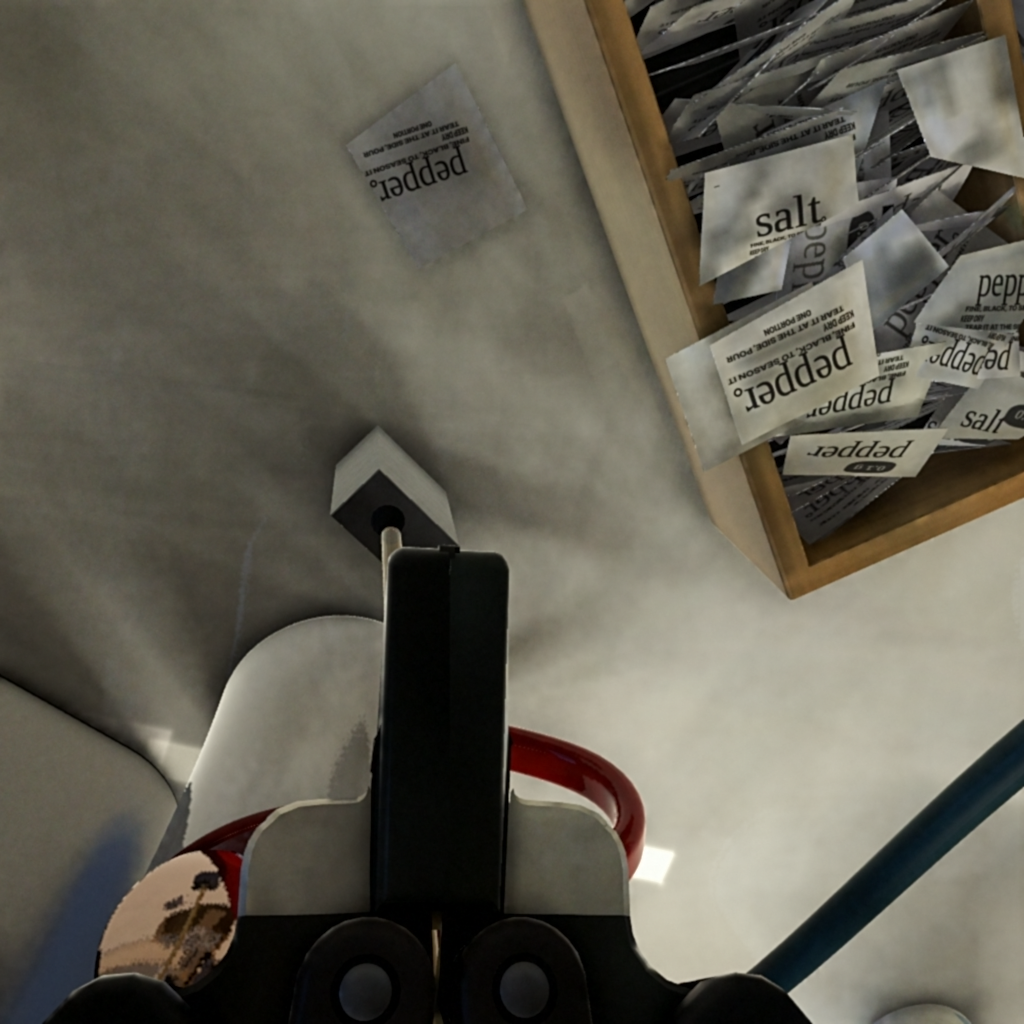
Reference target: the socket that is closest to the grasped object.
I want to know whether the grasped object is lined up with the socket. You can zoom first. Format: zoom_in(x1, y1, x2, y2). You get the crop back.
zoom_in(350, 480, 450, 580)
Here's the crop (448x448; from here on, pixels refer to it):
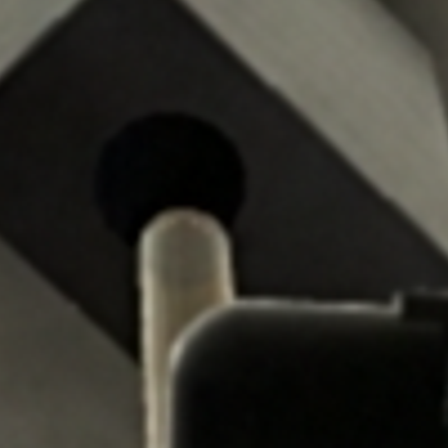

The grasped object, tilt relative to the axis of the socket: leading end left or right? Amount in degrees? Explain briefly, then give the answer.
Leading end at [183, 244]
10 mm back along its center line: [188, 309]
If it were straight, that would be at [187, 307]
The difference has a component of 0.2 px right
At about 18.72 px/mm, that's 0.2 / 18.72 = 0.0 mm
Its rear end leans asin(0.0 / 10) = 0° that way
So: 0 degrees

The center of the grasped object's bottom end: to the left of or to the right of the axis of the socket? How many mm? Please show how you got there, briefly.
Leading end at [183, 244], socket at [170, 184]
Gap along the axis ≈ 5.1 mm
Pushed straight in, it lands at [182, 214]
Its miss has a component of 10.3 px right
Scale that way ≈ 17.69 px/mm
Offset = 10.3 / 17.69 = 0.6 mm
So: right, 0.6 mm

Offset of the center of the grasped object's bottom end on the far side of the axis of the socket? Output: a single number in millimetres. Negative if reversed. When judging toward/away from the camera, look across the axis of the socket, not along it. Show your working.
Leading end at [183, 244], socket at [170, 184]
Gap along the axis ≈ 5.1 mm
Pushed straight in, it lands at [182, 214]
Its miss has a component of 31.1 px to the far side
Scale that way ≈ 16.58 px/mm
Offset = 31.1 / 16.58 = 1.9 mm
So: 1.9

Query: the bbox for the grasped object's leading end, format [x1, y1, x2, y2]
[141, 205, 226, 284]

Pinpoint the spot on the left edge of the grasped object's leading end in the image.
[140, 247]

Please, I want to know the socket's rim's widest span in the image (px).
155 px

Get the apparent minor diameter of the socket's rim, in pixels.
142 px

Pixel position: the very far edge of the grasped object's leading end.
[186, 284]

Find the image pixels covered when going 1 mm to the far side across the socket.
16.6

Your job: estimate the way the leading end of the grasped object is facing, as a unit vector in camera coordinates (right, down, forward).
[-0.14, -0.33, 0.94]

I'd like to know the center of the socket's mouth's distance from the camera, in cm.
25.1 cm

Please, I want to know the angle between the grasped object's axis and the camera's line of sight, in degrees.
20 degrees

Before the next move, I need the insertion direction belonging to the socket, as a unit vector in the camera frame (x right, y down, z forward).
[-0.14, -0.32, 0.94]

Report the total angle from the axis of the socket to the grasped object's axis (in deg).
1 degree
